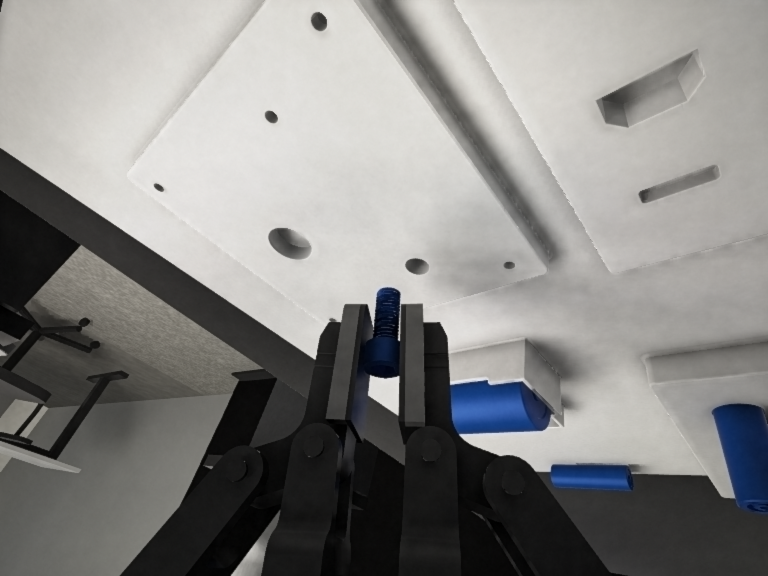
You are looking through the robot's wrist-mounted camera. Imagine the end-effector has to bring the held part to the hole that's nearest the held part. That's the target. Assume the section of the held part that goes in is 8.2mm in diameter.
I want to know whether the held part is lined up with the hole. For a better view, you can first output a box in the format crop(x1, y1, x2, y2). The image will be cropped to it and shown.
crop(320, 200, 510, 390)
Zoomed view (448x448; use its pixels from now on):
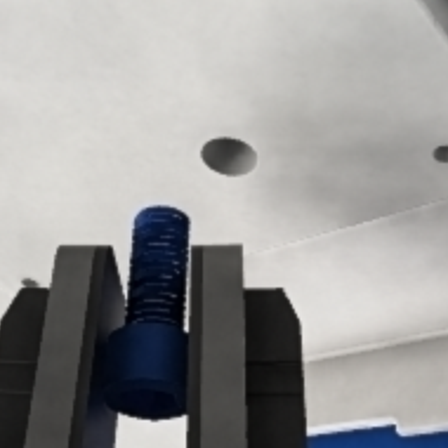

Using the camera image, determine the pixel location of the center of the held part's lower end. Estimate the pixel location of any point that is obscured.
(162, 219)

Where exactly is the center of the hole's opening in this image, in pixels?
(229, 157)

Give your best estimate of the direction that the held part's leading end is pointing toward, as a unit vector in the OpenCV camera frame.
[0.07, -0.81, 0.59]

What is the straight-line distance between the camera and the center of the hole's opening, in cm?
15.0 cm

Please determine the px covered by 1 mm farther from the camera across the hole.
4.1

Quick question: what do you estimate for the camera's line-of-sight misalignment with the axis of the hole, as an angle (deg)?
50 degrees

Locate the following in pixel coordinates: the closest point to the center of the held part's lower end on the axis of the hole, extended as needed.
(210, 240)

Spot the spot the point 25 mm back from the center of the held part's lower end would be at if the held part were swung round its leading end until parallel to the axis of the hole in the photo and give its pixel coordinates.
(120, 370)

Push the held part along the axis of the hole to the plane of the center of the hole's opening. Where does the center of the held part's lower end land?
(184, 138)

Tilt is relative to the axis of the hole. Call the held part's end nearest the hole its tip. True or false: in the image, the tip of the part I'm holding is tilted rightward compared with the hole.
False

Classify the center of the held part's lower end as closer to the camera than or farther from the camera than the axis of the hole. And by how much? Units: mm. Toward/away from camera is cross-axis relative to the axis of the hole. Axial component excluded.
Closer, 2 mm

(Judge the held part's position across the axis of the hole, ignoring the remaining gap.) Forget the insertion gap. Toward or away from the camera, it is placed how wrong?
Too much toward the camera

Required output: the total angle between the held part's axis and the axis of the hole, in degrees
9 degrees
